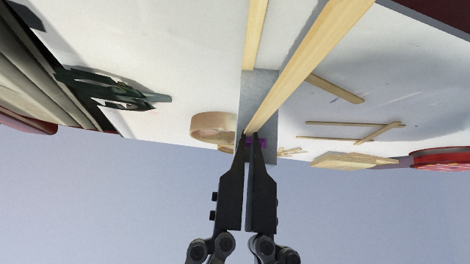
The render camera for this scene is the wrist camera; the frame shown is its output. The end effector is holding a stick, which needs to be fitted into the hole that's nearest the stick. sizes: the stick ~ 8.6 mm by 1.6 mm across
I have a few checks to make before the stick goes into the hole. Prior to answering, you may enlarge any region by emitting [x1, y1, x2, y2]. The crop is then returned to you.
[210, 90, 310, 190]
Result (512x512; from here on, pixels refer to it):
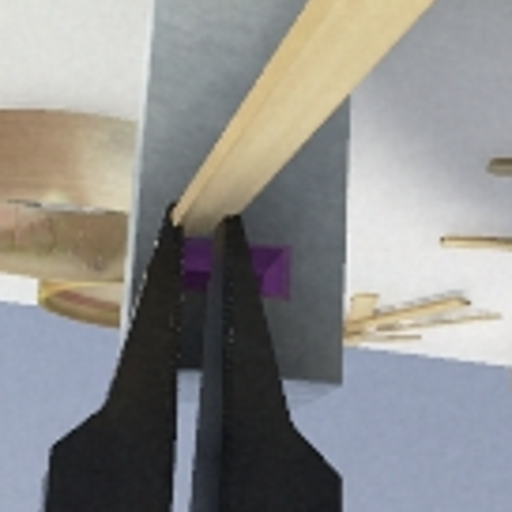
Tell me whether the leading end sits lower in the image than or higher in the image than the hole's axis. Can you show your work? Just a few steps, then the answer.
Leading end at (193, 229), hole at (233, 267)
Gap along the axis ≈ 5.3 mm
Pushed straight in, it lands at (189, 239)
Its miss has a component of 28.5 px toward the top of the picture
Scale that way ≈ 7.21 px/mm
Offset = 28.5 / 7.21 = 4.0 mm
So: higher
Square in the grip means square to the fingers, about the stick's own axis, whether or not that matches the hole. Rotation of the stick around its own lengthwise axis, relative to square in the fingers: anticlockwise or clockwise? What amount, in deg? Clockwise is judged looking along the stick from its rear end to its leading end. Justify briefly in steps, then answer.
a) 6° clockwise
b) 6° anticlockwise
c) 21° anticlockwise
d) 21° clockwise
Across its leading end, its midline runs from (191, 223) to (195, 235)
Square in the fingers, that would run from (194, 223) to (192, 235)
So it's rolled about 21° anticlockwise
So: c
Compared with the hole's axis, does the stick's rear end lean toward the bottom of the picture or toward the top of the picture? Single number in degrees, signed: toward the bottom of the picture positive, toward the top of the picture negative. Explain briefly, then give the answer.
Leading end at (193, 229)
50 mm back along its center line: (287, 109)
If it were straight, that would be at (249, 85)
The difference has a component of 22.2 px toward the bottom of the picture
At about 10.72 px/mm, that's 22.2 / 10.72 = 2.1 mm
Its rear end leans asin(2.1 / 50) = 2° that way, so its leading end points toward the top of the picture
So: 2
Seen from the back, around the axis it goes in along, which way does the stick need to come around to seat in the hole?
Clockwise
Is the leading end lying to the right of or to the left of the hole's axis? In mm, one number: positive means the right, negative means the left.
-5.9
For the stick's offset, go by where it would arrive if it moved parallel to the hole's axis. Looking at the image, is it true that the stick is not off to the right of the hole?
Yes
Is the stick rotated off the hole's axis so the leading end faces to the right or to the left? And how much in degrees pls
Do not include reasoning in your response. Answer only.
left, 4°
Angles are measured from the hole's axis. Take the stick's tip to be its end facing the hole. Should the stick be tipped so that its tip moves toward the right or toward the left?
Its tip should move toward the right.
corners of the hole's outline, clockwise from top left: (186, 241), (283, 249), (281, 295), (183, 286)
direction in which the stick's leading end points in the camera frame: [-0.11, 0.22, 0.97]
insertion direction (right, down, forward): [-0.04, 0.26, 0.96]
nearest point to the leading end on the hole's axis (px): (238, 259)
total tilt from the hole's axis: 4°
